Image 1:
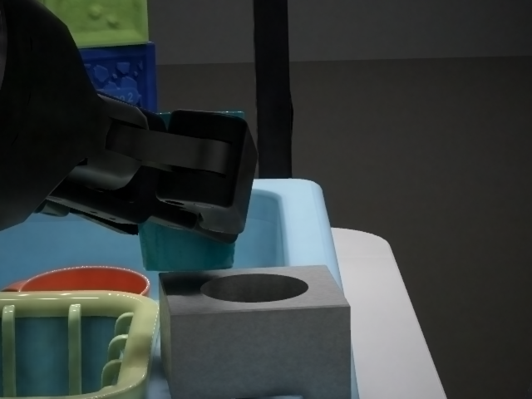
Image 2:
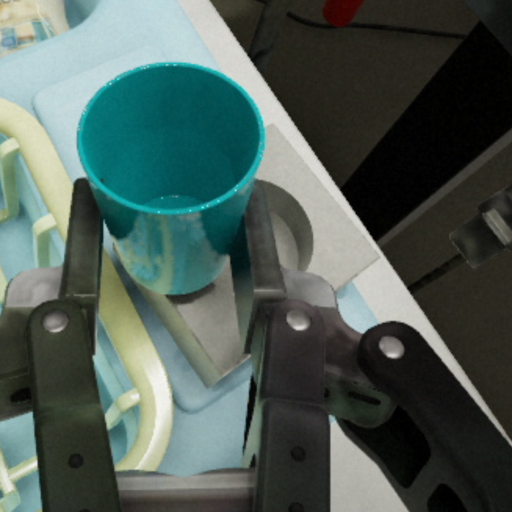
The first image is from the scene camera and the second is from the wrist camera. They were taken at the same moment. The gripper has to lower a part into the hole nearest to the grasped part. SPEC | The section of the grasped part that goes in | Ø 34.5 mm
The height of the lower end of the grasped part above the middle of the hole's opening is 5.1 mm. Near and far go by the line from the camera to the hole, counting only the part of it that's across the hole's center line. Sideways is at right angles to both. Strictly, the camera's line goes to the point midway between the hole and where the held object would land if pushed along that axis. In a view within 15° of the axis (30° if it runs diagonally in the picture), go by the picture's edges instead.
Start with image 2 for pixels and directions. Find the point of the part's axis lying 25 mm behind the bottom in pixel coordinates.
(173, 198)
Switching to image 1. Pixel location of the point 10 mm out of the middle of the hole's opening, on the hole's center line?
(253, 259)
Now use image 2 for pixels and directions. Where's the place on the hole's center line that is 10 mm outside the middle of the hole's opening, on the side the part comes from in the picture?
(259, 225)
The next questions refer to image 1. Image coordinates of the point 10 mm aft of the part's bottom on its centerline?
(187, 239)
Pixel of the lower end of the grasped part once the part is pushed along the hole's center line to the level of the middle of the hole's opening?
(189, 283)
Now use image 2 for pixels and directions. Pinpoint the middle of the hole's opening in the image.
(252, 236)
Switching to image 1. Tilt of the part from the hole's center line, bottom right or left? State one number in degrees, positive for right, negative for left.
0
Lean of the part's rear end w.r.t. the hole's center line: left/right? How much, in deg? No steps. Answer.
0°
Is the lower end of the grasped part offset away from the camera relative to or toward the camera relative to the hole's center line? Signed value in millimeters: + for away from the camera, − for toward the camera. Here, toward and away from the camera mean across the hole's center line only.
7
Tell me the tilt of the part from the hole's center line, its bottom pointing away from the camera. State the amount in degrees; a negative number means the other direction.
-12
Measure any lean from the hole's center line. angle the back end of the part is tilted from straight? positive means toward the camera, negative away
-12°
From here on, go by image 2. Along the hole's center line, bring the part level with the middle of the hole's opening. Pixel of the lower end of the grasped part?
(173, 249)
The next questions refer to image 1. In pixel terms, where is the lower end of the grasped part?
(188, 269)
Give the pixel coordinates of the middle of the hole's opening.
(254, 287)
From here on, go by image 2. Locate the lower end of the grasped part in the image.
(175, 244)
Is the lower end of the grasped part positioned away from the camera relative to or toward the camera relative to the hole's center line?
Toward
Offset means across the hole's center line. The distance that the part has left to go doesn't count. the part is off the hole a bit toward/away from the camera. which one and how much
toward, 14 mm
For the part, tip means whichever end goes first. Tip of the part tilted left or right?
Right
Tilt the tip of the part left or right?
Left
